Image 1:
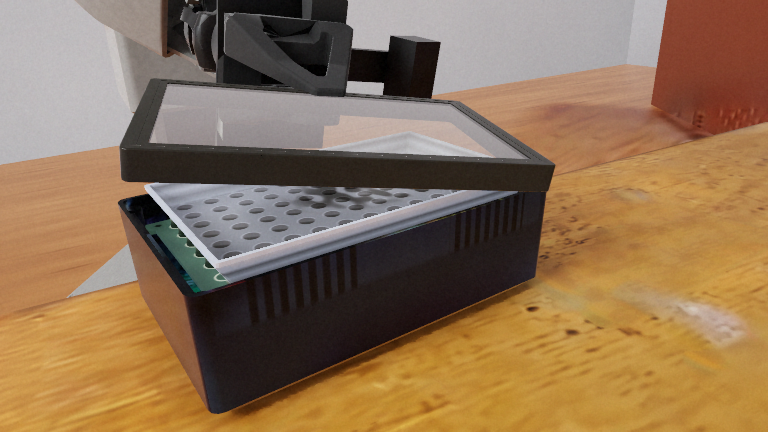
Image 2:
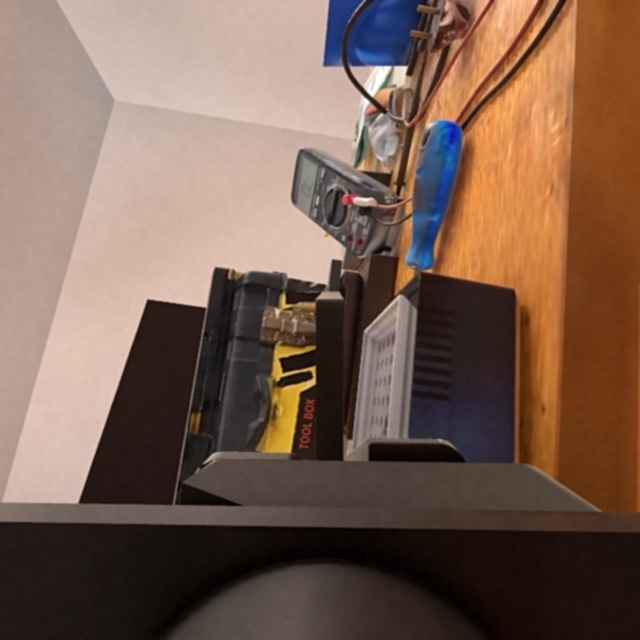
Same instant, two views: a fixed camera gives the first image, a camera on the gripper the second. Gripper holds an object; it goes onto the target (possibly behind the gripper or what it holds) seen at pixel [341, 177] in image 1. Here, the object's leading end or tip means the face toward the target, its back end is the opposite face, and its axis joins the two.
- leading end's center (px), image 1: (333, 143)
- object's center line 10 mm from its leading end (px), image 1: (336, 117)
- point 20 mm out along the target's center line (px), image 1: (338, 127)
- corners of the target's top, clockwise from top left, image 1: (142, 185), (410, 130), (537, 170), (213, 265)
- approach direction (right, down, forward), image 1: [0.03, 0.92, 0.39]
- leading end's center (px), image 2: (340, 438)
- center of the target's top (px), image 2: (366, 441)
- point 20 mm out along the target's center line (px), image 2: (325, 436)
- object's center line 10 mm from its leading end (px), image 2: (319, 438)
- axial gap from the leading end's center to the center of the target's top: 13.1 mm
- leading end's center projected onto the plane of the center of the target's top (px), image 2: (367, 442)
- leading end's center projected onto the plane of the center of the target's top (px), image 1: (336, 175)
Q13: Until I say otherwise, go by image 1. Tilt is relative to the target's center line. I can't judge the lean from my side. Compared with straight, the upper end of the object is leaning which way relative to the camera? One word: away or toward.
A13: toward
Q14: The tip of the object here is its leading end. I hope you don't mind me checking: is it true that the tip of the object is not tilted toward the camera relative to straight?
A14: Yes
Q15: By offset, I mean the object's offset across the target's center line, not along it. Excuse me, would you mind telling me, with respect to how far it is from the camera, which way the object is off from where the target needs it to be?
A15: Too far from the camera
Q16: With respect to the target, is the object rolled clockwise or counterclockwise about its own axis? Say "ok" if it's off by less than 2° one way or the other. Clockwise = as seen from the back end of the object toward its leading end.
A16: clockwise
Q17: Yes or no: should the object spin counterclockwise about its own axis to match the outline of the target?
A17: yes
